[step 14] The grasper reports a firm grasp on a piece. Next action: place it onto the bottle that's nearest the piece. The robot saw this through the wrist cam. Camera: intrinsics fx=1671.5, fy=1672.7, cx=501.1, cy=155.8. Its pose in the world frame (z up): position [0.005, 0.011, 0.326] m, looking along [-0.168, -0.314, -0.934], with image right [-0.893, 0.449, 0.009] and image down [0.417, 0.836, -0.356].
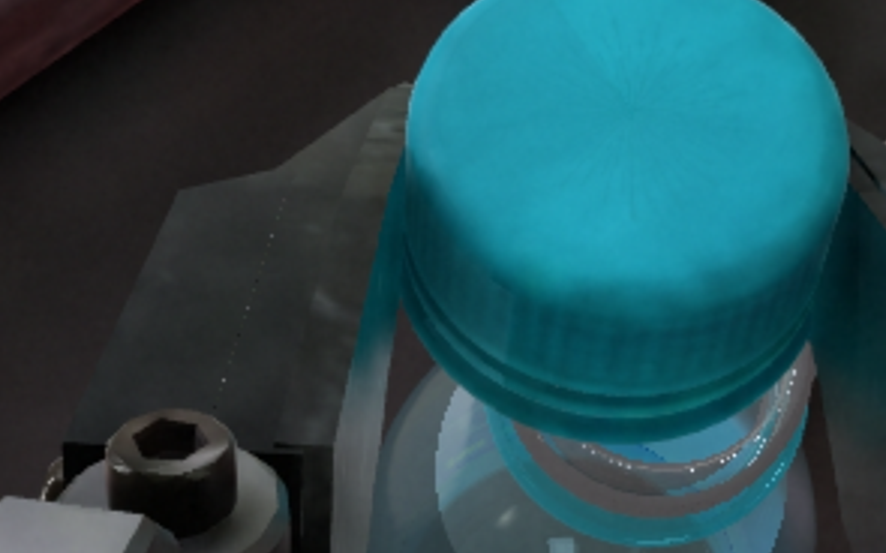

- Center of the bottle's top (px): [662, 336]
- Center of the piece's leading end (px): [607, 250]
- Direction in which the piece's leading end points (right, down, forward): [-0.04, 0.57, 0.82]

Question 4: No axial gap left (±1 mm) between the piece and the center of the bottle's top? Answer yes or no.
No
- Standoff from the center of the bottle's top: 13.6 mm
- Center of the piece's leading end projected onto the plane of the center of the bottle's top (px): [596, 300]
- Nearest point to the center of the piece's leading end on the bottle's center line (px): [680, 289]

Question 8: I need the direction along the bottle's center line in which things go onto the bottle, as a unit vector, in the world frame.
[0.00, 0.00, -1.00]

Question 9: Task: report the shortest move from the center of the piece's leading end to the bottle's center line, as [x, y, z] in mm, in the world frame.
[-3.4, 5.1, 0.0]

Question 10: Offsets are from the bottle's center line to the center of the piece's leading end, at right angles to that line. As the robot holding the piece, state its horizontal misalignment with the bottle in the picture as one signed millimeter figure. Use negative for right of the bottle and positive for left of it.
+6.0 mm

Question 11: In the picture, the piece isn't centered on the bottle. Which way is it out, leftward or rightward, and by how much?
Leftward, 6.0 mm

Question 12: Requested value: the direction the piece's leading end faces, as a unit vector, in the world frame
[0.13, 0.20, -0.97]

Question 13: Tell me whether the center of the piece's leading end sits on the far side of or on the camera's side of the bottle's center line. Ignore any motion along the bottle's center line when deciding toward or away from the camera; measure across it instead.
Far side

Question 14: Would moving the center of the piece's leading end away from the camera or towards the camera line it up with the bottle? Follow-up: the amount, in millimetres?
Towards, 1.3 mm

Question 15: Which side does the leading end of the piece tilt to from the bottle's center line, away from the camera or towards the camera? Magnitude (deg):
Towards, 14 deg

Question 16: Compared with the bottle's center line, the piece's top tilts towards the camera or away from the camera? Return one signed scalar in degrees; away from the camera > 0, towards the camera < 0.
14
